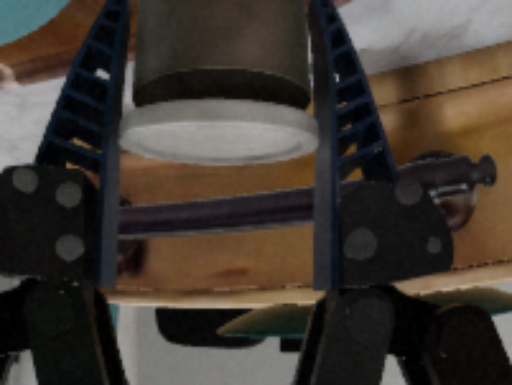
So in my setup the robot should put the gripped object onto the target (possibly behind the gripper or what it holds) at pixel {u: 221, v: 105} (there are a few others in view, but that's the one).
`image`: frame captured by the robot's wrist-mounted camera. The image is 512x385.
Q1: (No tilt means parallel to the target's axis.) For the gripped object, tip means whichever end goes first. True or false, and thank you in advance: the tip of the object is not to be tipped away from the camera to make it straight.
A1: False
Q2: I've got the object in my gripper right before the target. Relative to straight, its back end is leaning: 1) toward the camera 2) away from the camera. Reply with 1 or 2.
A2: 2
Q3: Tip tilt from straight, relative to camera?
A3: 5° toward the camera.
